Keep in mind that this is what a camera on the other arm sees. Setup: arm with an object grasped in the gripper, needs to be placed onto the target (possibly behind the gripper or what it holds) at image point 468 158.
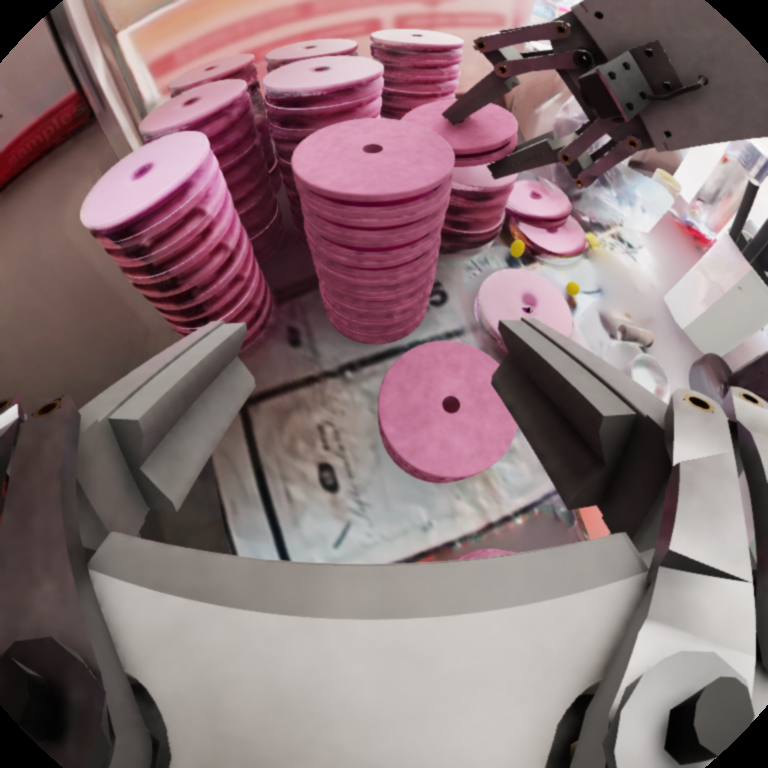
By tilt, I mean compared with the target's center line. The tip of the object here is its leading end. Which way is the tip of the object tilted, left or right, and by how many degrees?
Right, 12.2 degrees
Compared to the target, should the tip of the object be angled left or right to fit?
Left.
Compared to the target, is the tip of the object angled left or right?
Right.
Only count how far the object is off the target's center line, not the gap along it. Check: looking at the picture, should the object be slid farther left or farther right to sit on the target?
Farther right
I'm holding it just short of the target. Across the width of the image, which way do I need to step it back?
To the right.
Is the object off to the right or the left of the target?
It's off to the left.
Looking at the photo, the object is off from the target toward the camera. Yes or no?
Yes
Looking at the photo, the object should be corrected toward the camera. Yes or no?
No
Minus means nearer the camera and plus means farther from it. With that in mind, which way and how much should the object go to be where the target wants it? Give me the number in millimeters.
+23.3 mm
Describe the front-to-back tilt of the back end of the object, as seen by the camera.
Leaning toward the camera
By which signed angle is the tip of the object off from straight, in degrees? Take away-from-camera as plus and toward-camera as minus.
+4.5°
